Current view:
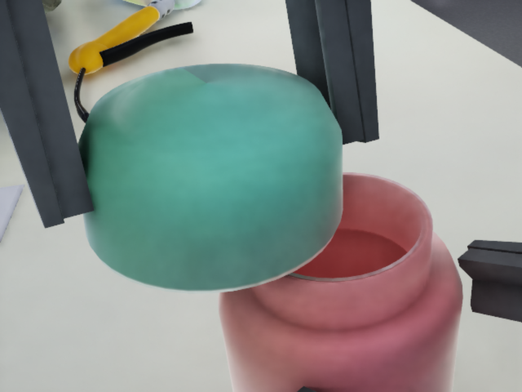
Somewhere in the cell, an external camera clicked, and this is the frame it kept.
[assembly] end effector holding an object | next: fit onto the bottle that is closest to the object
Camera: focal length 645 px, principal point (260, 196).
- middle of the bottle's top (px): (336, 222)
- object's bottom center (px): (216, 214)
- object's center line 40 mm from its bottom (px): (206, 86)
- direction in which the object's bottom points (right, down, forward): [0.02, 0.85, 0.53]
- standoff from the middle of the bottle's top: 8 mm
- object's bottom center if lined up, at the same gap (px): (335, 201)
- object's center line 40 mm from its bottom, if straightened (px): (196, 89)
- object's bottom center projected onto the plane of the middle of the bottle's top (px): (219, 235)
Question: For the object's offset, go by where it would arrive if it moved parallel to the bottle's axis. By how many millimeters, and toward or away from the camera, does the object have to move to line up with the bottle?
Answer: 1 mm away from the camera.
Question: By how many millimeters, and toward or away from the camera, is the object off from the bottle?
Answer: 1 mm toward the camera.
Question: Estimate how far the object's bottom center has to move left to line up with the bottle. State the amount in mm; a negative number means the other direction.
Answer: -35
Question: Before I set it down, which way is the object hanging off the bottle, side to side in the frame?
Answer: Left
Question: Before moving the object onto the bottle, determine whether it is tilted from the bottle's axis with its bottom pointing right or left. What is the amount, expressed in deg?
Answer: left, 4°
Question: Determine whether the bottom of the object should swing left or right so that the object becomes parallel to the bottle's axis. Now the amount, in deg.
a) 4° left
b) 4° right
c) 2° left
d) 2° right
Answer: b
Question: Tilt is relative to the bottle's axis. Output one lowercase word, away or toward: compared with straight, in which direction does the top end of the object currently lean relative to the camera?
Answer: away
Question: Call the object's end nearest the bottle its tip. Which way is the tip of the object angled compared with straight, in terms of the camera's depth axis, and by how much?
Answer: Toward the camera, 2°
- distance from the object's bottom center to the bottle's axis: 35 mm
